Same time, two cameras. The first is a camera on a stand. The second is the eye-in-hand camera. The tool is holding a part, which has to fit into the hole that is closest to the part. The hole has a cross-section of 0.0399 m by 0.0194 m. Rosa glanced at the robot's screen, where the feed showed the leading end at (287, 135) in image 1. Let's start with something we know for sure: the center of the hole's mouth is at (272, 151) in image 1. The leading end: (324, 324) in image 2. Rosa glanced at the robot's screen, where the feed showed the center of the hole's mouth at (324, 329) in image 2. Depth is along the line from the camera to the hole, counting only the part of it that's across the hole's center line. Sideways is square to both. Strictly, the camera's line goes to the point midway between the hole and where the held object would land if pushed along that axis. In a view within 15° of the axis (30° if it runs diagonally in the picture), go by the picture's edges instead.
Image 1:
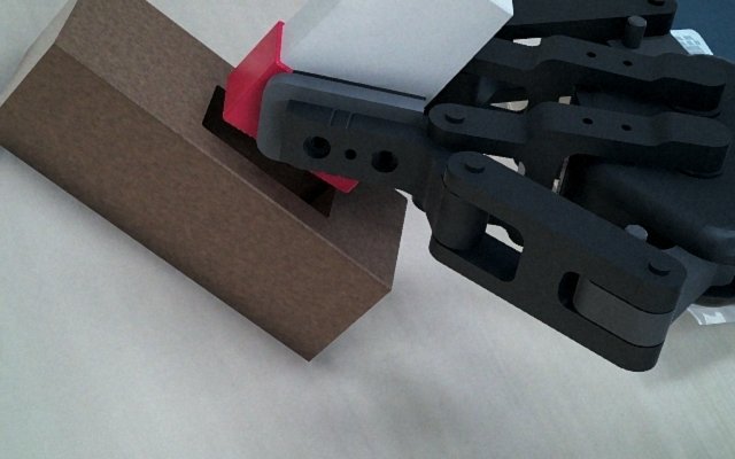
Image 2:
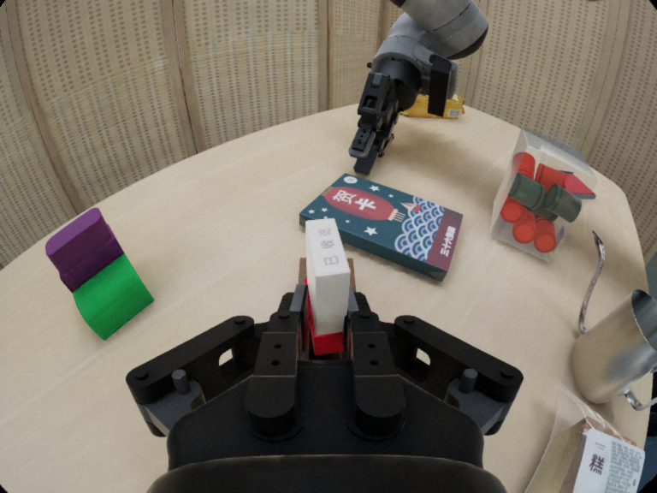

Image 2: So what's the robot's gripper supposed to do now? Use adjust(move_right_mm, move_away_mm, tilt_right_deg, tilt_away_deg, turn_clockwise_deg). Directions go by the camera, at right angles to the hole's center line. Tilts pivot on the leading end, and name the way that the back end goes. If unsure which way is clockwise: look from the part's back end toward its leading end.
adjust(-0.2, -0.1, 0, -1, 9)

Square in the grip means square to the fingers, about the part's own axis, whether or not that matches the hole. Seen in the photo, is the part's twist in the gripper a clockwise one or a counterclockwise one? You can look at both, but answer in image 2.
It's a counterclockwise twist.

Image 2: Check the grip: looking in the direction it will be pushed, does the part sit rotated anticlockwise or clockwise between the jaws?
It sits rotated anticlockwise between the jaws.
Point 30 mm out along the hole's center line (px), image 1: (347, 76)
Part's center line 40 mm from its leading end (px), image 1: (388, 32)
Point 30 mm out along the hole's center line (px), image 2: (324, 302)
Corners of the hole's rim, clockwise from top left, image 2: (309, 302), (339, 302), (341, 359), (307, 359)
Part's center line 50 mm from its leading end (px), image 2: (325, 268)
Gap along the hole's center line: 6 mm
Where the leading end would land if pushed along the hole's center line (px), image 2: (324, 329)
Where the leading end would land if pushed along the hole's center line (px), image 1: (272, 150)
